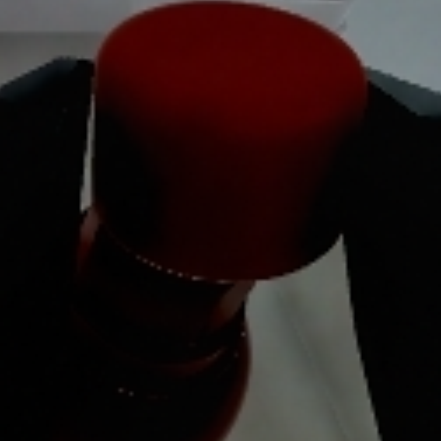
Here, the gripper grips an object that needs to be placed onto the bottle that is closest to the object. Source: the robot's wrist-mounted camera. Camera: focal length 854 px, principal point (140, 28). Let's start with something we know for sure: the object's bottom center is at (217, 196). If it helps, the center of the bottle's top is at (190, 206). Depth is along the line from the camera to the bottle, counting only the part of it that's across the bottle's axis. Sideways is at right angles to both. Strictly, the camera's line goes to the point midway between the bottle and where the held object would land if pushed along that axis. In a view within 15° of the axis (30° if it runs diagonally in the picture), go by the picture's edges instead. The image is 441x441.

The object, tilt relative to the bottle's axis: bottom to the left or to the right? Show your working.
Bottom at (217, 196)
20 mm back along its center line: (231, 49)
If it were straight, that would be at (281, 80)
The difference has a component of 59.4 px to the left
At about 9.27 px/mm, that's 59.4 / 9.27 = 6.4 mm
Its top leans asin(6.4 / 20) = 19° that way, so its bottom points to the right
Answer: right
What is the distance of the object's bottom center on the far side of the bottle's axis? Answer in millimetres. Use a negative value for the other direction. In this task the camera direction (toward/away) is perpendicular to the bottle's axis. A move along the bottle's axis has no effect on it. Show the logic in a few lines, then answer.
Bottom at (217, 196), bottle at (190, 206)
Gap along the axis ≈ 9.7 mm
Pushed straight on, it lands at (191, 242)
Its miss has a component of 31.5 px nearer to the camera
Scale that way ≈ 5.76 px/mm
Offset = 31.5 / 5.76 = 5.5 mm
Answer: -5.5
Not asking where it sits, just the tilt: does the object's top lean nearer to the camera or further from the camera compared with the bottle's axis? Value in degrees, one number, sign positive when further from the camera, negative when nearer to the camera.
7
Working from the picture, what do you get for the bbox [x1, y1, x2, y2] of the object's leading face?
[91, 128, 344, 284]
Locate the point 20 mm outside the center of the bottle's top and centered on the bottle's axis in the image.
(245, 103)
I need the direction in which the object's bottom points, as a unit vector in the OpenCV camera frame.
[-0.04, 0.90, 0.43]
